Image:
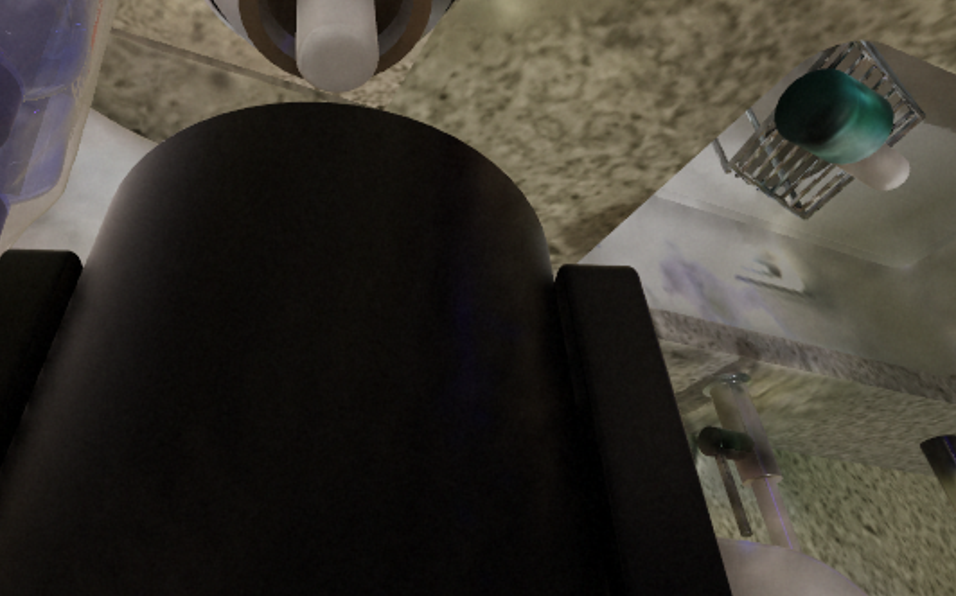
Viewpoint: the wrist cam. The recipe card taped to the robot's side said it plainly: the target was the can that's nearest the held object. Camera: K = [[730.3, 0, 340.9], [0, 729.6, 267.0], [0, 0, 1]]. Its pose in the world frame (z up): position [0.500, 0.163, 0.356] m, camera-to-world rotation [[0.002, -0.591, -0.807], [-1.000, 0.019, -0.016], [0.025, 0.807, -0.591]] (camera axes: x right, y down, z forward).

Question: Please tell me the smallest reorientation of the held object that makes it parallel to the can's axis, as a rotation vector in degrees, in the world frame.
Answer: [5, -7, 0]

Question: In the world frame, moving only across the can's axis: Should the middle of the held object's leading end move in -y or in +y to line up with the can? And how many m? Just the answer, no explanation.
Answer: 0.0023 m -y

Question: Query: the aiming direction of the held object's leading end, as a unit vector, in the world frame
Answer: [-0.12, -0.09, -0.99]

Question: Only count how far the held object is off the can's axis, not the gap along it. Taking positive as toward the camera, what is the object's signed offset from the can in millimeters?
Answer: -3.4 mm

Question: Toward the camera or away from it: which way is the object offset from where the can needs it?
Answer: Away

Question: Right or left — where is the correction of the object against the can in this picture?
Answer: Right

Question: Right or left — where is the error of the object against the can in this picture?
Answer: Left

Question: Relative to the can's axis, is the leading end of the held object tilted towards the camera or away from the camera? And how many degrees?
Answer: 7 degrees away

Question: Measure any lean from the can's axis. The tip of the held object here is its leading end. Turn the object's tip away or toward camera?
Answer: toward

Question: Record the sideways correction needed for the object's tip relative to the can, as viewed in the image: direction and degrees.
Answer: Left, 5°

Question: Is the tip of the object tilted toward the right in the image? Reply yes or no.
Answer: yes

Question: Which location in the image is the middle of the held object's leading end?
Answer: (324,285)

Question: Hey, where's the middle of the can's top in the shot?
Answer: (337,64)

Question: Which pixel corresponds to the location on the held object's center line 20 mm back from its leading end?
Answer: (308,435)

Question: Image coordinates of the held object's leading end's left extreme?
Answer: (110,275)

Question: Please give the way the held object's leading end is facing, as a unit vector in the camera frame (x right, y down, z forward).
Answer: [0.07, -0.73, 0.68]

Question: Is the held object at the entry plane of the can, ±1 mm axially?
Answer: No

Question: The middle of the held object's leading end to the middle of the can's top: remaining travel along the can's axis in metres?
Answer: 0.0361 m

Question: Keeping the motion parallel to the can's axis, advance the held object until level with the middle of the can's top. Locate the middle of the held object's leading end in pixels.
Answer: (322,83)

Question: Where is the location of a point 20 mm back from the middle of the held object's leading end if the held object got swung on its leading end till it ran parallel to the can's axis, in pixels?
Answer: (326,446)

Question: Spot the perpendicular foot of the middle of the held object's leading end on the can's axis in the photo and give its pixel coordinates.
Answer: (344,267)

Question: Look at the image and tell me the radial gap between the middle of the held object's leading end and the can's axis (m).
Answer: 0.0041
